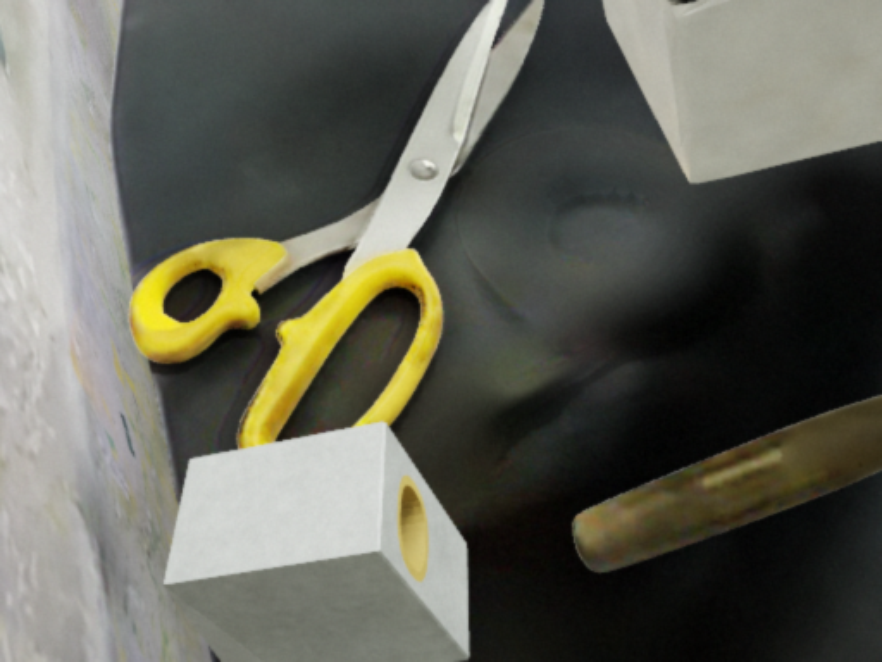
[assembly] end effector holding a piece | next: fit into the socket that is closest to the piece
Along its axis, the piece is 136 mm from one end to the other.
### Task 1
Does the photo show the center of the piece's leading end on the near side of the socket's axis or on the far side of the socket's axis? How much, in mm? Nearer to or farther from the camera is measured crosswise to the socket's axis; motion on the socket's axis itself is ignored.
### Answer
far side, 9 mm
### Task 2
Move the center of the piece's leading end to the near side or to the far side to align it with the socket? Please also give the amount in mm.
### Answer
near side, 9 mm
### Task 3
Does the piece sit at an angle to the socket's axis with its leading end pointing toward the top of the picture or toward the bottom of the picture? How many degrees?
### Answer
down, 12°
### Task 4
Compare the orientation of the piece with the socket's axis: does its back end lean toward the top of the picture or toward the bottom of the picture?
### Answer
up
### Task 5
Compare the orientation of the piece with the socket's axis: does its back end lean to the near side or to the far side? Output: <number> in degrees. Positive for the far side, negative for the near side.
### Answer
-6
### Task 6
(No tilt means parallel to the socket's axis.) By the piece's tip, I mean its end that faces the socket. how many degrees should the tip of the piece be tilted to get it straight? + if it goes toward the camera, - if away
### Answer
+6°
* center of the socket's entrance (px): (413, 527)
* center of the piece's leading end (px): (580, 547)
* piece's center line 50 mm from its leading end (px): (831, 451)
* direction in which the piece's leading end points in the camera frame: [-0.86, 0.42, 0.29]
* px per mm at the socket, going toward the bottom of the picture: 5.2
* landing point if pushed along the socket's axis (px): (432, 569)
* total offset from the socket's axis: 12 mm
